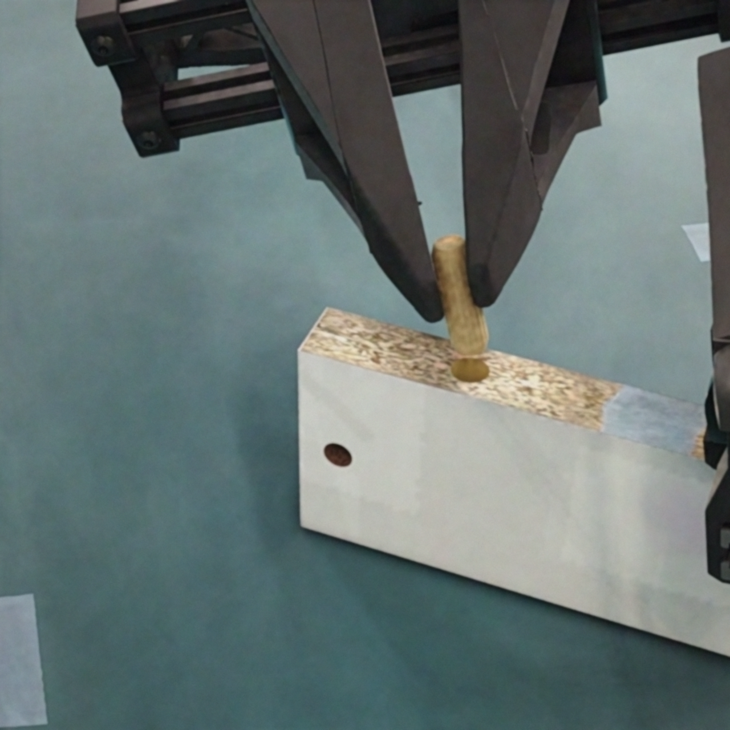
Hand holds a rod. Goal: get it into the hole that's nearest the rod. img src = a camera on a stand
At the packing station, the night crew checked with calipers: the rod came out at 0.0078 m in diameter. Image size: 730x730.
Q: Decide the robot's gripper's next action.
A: Swing the rod's rear end 15.3° right and 8.9° towards the camera, pivoting on its leading end. Shift the rod 1.8 mm towards the camera. Then slide it straight in.
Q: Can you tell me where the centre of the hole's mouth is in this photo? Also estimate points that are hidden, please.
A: [470, 370]
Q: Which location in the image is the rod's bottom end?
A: [471, 349]
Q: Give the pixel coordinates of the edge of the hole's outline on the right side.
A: [490, 372]
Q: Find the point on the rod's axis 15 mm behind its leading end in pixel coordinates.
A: [457, 285]
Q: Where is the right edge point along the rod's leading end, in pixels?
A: [489, 346]
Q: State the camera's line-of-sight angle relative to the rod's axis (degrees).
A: 59.7
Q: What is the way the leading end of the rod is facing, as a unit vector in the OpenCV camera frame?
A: [0.22, 0.84, 0.50]
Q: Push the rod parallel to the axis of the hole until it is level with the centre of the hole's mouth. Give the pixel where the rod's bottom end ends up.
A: [470, 364]
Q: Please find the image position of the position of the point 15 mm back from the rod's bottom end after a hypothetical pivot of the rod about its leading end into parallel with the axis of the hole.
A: [477, 291]
